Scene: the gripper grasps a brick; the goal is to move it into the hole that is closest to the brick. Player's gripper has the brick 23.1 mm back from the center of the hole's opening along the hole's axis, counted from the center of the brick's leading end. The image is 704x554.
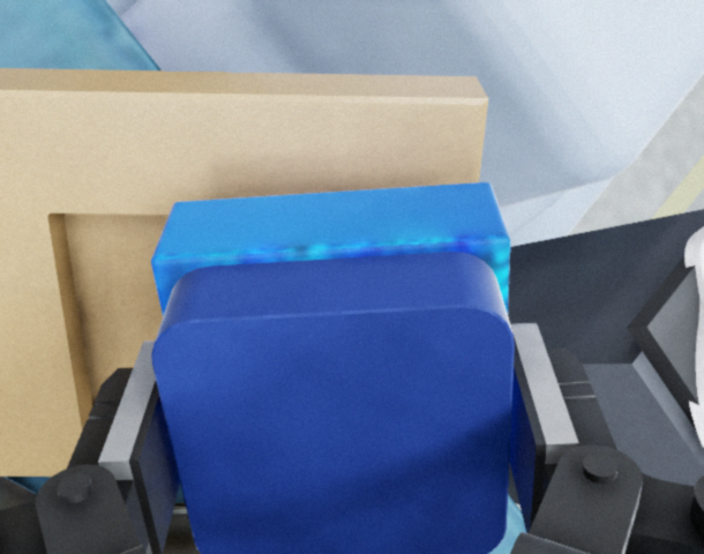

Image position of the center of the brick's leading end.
(342, 321)
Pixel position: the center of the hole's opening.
(203, 338)
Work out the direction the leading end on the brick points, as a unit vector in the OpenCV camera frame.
[0.01, -0.52, 0.86]
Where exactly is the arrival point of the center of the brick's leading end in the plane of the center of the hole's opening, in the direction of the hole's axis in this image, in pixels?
(340, 271)
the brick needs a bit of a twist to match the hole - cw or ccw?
cw
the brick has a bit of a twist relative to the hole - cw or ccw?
ccw
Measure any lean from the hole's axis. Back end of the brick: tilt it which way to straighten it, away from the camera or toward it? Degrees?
Toward the camera, 2°
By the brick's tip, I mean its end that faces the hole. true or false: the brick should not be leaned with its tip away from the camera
false
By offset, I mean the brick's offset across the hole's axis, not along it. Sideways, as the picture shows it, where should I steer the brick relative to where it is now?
Further left
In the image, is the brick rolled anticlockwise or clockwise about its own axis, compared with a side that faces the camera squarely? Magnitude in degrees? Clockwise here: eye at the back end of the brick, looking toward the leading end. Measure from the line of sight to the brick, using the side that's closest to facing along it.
anticlockwise, 5 deg
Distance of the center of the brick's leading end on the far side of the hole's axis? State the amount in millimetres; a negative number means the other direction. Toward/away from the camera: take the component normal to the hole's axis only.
-23.7
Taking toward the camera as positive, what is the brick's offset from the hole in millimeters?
23.7 mm
